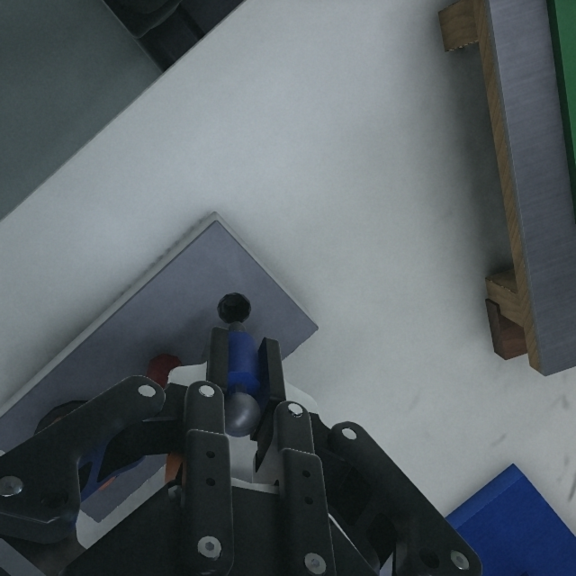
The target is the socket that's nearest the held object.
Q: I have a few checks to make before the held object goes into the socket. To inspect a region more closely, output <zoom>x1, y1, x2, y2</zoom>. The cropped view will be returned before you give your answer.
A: <zoom>190, 270, 290, 370</zoom>
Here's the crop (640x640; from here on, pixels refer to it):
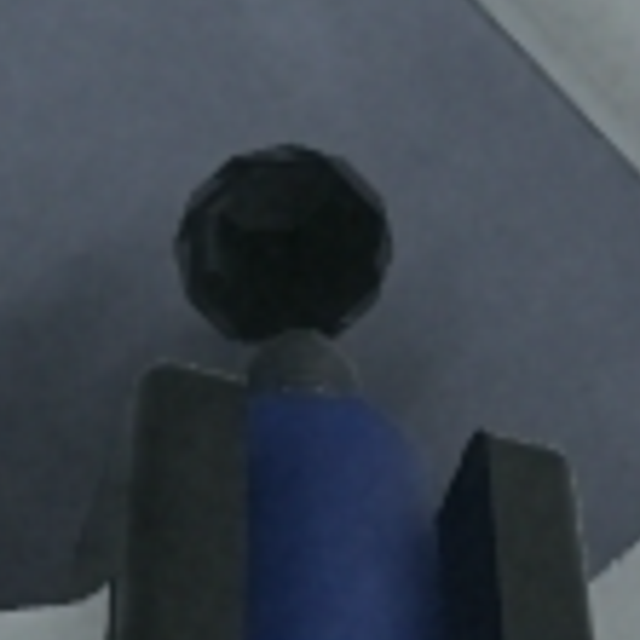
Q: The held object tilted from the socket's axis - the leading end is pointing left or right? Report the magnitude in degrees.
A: right, 4.3°
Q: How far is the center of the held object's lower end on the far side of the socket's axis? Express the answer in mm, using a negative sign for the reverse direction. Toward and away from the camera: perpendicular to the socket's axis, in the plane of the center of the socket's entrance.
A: 5.8
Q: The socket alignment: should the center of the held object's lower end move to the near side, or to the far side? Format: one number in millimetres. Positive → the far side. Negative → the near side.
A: -5.8
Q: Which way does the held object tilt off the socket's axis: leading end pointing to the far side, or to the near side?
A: near side
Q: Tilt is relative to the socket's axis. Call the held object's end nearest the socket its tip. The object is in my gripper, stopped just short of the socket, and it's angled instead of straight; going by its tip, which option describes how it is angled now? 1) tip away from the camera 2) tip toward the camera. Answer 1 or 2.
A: 2
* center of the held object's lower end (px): (299, 358)
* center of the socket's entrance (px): (284, 249)
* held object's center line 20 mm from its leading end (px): (303, 517)
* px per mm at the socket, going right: 14.3
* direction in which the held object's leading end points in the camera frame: [-0.10, -0.45, 0.89]
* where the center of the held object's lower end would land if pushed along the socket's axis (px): (293, 326)
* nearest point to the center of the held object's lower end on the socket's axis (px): (289, 278)
